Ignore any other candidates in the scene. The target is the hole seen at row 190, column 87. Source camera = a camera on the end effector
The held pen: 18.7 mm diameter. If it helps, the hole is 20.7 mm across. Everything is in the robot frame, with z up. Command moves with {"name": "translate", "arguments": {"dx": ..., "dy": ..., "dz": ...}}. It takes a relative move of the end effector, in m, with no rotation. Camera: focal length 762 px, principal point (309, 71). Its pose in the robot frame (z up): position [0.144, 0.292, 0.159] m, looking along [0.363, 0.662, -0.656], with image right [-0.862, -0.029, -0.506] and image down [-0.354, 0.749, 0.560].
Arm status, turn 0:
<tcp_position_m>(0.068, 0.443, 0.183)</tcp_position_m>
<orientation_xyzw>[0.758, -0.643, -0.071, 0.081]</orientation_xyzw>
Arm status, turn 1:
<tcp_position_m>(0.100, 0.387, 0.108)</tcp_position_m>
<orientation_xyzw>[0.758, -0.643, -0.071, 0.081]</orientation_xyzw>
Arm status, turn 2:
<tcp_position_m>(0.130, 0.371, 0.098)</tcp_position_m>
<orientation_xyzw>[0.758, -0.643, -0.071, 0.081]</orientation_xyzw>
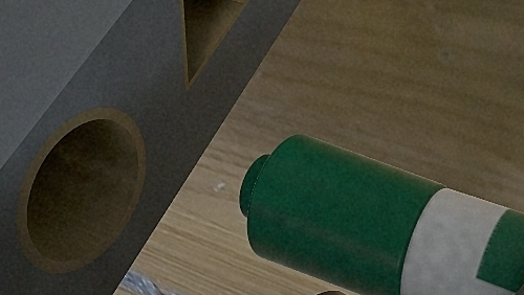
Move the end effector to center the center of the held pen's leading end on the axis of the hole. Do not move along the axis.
{"name": "translate", "arguments": {"dx": 0.001, "dy": -0.006, "dz": 0.016}}
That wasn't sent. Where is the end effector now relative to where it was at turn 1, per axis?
(0.030, -0.016, -0.010)
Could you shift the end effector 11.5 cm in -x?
{"name": "translate", "arguments": {"dx": -0.115, "dy": 0.000, "dz": 0.000}}
